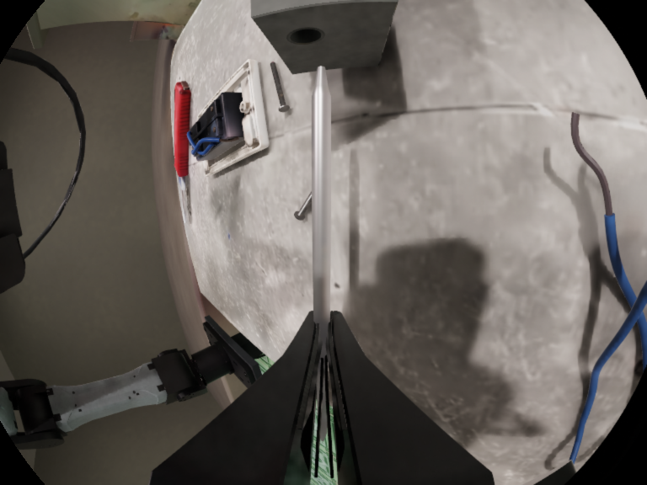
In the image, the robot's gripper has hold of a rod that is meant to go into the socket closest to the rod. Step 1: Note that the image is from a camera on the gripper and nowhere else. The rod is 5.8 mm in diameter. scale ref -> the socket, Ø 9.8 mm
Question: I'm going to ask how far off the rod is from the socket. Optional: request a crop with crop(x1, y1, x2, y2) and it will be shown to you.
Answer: crop(220, 10, 380, 170)
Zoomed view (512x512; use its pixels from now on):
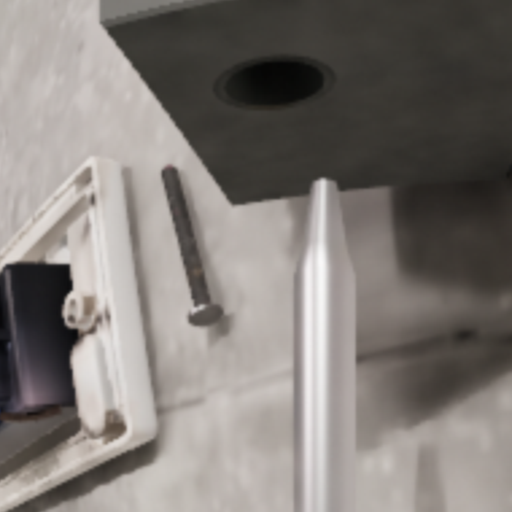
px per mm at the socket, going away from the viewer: 4.5
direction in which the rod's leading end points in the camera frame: [0.00, -0.97, -0.26]
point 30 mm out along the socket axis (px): (302, 357)
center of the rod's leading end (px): (324, 184)

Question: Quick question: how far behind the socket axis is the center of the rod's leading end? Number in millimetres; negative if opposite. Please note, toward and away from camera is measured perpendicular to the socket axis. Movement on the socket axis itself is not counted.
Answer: 0.2

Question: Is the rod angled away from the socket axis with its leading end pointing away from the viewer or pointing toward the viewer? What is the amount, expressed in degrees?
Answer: away, 2.2°

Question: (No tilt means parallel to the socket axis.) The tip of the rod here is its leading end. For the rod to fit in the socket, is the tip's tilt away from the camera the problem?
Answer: Yes
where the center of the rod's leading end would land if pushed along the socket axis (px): (312, 81)
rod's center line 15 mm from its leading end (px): (324, 325)
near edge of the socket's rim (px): (271, 61)

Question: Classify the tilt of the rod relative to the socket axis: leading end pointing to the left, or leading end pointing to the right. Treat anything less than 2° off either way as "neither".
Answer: right

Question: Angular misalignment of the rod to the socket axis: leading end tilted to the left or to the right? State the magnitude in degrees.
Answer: right, 5.4°
